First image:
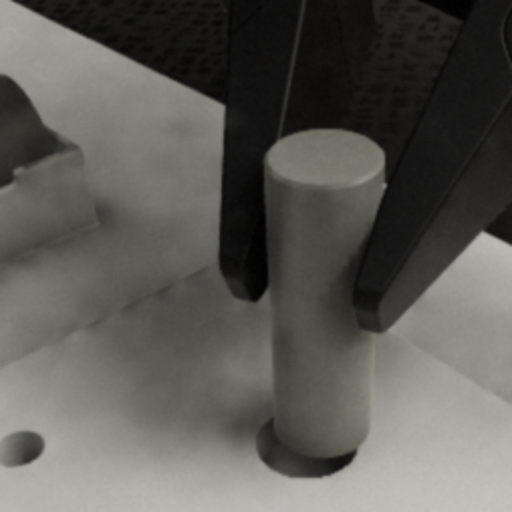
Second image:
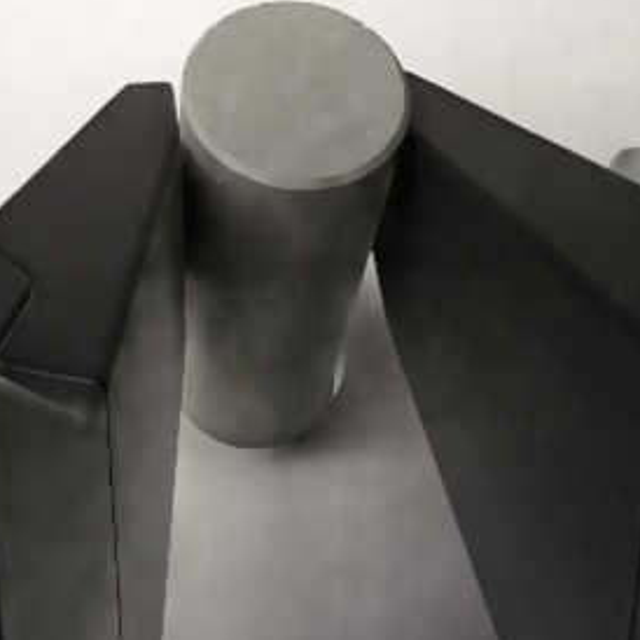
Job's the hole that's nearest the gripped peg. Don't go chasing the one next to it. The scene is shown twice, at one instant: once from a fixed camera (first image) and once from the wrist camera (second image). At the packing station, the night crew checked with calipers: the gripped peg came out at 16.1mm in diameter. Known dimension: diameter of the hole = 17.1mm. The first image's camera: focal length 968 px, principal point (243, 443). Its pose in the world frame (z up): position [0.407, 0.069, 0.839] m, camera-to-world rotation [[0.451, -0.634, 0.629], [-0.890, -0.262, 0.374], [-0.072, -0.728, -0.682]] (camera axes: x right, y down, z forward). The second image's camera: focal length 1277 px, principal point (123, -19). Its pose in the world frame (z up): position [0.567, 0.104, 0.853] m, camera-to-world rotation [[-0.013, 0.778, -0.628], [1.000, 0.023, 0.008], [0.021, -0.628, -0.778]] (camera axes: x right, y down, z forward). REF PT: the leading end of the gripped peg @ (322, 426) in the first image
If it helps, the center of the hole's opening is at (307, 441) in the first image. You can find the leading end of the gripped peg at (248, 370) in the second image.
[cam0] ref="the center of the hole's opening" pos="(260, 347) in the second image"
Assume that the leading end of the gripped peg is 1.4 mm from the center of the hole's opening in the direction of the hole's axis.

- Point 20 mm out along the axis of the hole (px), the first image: (303, 346)
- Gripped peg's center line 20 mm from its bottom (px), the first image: (322, 332)
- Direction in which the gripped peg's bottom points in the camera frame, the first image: [0.05, 0.71, 0.70]
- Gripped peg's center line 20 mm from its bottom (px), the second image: (263, 278)
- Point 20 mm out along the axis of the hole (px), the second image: (283, 257)
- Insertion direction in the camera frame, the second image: [-0.02, 0.63, 0.78]
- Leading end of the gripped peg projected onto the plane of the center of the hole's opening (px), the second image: (247, 375)
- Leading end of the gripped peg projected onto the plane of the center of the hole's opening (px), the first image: (322, 432)
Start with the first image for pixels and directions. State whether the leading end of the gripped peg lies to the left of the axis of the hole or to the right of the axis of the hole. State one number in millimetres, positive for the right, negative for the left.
2.6
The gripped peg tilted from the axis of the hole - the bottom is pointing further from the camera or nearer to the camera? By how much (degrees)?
1° further
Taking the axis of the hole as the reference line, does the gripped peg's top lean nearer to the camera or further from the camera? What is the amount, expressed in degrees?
1° nearer
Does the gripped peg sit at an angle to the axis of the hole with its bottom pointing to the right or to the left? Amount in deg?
1° left
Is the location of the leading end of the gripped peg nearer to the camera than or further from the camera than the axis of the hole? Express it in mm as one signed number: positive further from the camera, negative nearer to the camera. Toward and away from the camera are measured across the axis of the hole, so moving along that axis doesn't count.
2.1
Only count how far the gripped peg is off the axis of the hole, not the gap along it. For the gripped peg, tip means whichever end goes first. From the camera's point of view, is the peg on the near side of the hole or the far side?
The far side.
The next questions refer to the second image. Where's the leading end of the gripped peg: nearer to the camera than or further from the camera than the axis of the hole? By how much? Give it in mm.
3.3 mm nearer
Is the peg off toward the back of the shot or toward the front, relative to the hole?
Toward the front
